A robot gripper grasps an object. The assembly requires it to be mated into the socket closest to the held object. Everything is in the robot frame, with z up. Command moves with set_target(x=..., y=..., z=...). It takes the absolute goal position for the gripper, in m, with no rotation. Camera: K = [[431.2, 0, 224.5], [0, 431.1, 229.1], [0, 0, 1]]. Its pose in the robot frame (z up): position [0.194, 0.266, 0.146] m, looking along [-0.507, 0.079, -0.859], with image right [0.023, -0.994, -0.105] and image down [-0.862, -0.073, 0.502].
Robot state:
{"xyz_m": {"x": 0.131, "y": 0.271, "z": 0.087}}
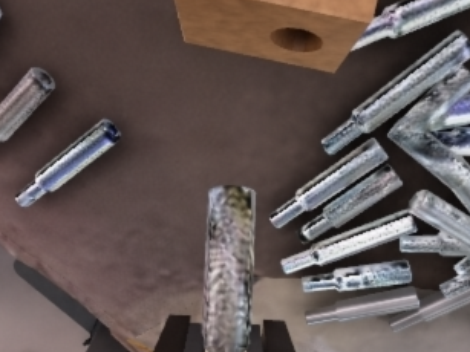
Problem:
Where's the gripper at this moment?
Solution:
{"x": 0.131, "y": 0.271, "z": 0.087}

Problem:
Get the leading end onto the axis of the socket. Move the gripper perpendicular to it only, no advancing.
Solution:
set_target(x=0.131, y=0.265, z=0.088)

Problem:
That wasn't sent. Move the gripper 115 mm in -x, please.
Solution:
set_target(x=0.016, y=0.271, z=0.087)
